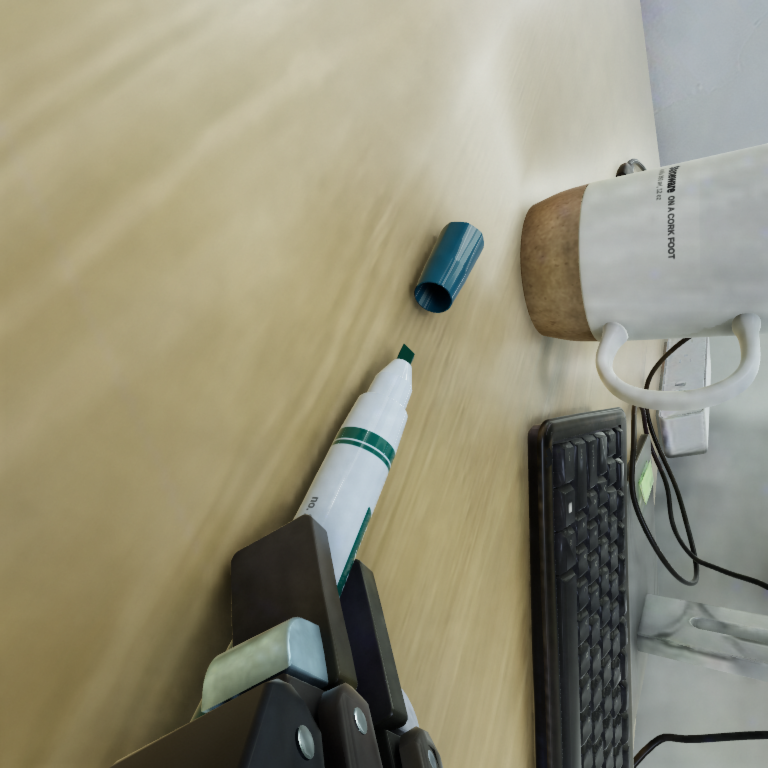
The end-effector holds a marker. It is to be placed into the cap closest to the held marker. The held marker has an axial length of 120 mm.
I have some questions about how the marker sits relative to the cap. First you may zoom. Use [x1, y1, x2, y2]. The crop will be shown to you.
[310, 260, 490, 440]
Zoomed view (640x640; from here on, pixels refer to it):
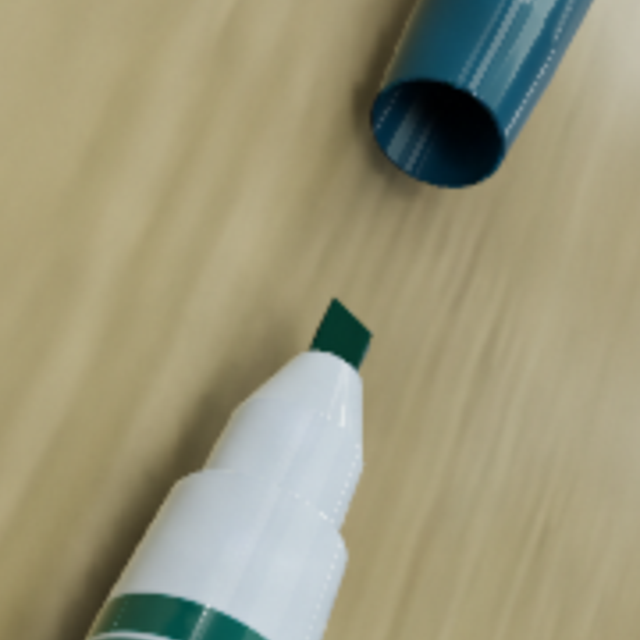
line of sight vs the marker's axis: 52°
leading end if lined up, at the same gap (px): (345, 313)
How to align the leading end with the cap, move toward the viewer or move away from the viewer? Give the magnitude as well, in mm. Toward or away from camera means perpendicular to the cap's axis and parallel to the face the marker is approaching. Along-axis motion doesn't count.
0.6 mm away
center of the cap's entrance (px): (436, 134)
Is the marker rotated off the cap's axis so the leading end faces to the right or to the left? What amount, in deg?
2° left
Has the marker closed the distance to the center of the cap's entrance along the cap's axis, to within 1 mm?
no
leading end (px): (345, 309)
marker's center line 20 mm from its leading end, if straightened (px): (261, 474)
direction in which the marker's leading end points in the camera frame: [0.35, -0.76, 0.55]
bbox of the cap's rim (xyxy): [373, 80, 501, 185]
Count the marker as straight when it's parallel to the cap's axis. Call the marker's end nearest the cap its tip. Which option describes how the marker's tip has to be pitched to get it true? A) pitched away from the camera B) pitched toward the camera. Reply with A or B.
A
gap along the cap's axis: 25.6 mm
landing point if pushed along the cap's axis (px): (437, 129)
